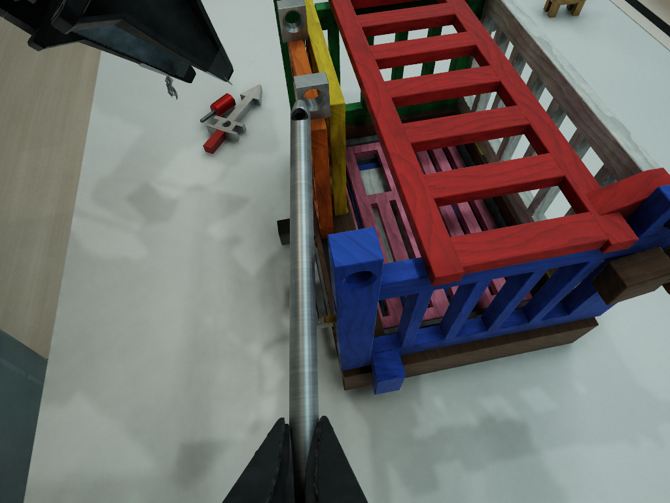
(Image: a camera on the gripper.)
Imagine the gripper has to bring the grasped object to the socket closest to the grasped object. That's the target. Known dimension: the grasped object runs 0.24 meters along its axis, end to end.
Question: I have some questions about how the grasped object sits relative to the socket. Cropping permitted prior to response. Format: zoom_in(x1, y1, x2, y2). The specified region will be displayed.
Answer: zoom_in(230, 50, 330, 150)
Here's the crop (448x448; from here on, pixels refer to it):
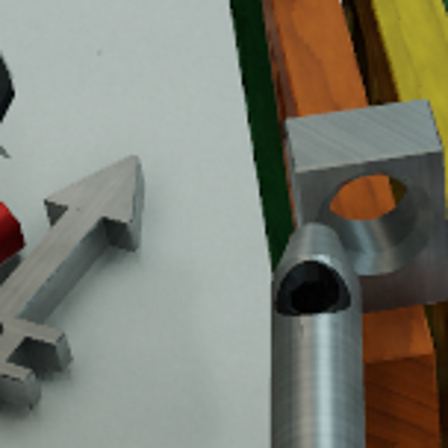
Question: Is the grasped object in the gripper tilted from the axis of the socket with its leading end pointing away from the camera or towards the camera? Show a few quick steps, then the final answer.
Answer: Leading end at (315, 241)
20 mm back along its center line: (317, 407)
If it were straight, that would be at (348, 389)
The difference has a component of 12.6 px away from the camera
At about 9.17 px/mm, that's 12.6 / 9.17 = 1.4 mm
Its tail end leans asin(1.4 / 20) = 4° that way, so its leading end points towards the camera
=> Towards
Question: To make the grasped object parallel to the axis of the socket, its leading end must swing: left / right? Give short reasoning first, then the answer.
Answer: Leading end at (315, 241)
20 mm back along its center line: (317, 407)
If it were straight, that would be at (348, 389)
The difference has a component of 35.0 px left
At about 11.79 px/mm, that's 35.0 / 11.79 = 3.0 mm
Its tail end leans asin(3.0 / 20) = 9° that way, so its leading end points right
=> Left
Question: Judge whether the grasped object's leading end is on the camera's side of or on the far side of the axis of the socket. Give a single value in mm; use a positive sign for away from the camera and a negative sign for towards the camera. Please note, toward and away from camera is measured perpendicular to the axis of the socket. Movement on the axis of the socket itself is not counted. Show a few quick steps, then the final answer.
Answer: Leading end at (315, 241), socket at (375, 223)
Gap along the axis ≈ 7.4 mm
Pushed straight in, it lands at (303, 191)
Its miss has a component of 48.0 px towards the camera
Scale that way ≈ 9.23 px/mm
Offset = 48.0 / 9.23 = 5.2 mm
=> -5.2
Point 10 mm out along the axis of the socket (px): (392, 290)
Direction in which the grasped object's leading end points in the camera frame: [-0.05, -0.89, 0.46]
